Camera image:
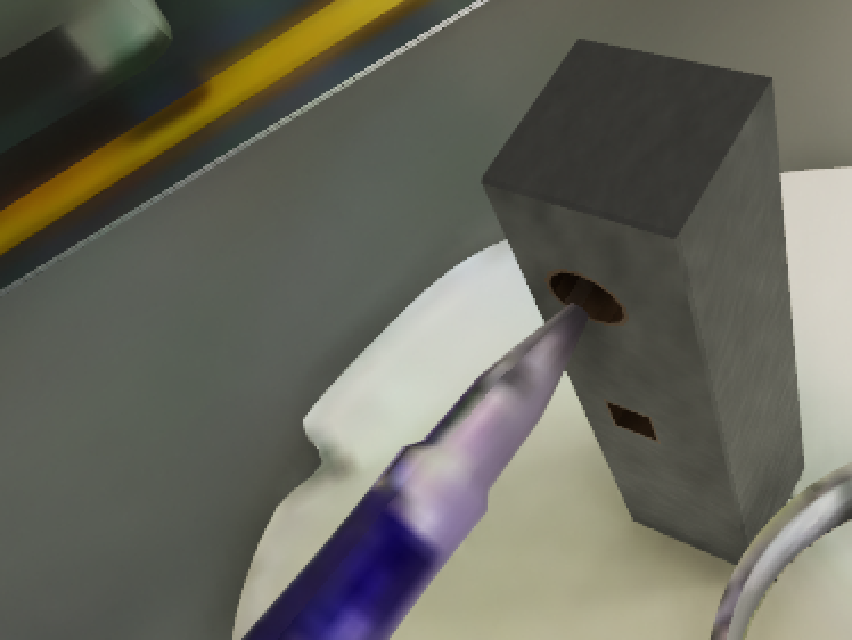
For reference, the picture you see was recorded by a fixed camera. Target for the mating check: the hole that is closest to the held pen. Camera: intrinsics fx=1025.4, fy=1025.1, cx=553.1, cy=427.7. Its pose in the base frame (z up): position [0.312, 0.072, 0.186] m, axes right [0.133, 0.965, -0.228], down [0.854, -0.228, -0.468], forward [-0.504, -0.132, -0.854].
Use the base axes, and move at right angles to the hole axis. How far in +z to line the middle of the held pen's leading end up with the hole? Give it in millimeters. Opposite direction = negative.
-0.2
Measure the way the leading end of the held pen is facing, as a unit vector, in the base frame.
[-0.71, 0.70, 0.01]
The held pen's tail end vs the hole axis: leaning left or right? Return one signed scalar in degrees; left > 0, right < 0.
+6
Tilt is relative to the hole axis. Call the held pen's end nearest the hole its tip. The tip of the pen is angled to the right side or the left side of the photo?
It is angled to the right side.
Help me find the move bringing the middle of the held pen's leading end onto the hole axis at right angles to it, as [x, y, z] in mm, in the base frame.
[0.0, -0.1, -0.2]
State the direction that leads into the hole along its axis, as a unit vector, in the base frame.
[-0.79, 0.62, 0.00]
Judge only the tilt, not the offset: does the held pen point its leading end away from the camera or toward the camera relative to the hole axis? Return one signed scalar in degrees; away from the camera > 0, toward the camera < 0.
-3
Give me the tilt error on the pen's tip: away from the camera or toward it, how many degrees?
Toward the camera, 3°
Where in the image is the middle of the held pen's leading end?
(579, 310)
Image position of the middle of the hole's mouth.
(586, 299)
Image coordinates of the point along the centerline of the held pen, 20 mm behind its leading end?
(479, 439)
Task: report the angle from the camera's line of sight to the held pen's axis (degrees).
69
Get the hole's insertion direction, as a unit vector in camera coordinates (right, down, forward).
[0.49, -0.81, 0.32]
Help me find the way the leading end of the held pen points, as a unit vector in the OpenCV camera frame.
[0.58, -0.77, 0.26]
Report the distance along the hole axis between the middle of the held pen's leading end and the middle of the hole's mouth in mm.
1.8 mm
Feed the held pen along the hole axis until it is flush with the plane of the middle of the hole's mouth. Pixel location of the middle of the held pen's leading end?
(586, 298)
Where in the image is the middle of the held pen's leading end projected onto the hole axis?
(579, 311)
